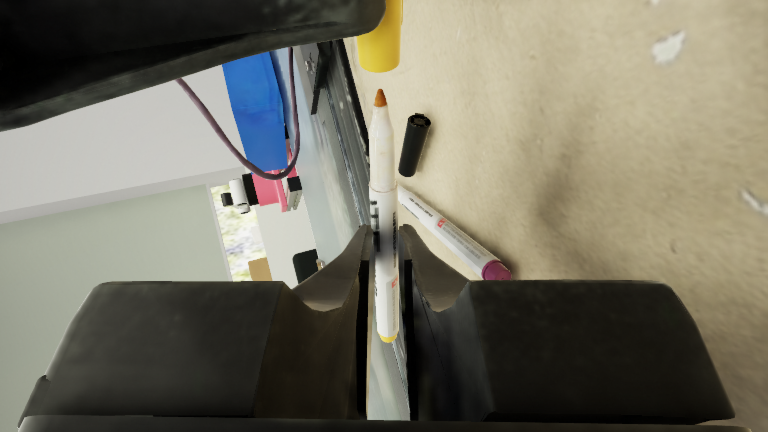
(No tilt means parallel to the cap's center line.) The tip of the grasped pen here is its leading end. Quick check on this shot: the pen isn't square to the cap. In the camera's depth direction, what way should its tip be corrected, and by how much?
Toward the camera, 9.3°
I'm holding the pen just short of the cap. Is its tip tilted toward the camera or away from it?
Away from the camera.
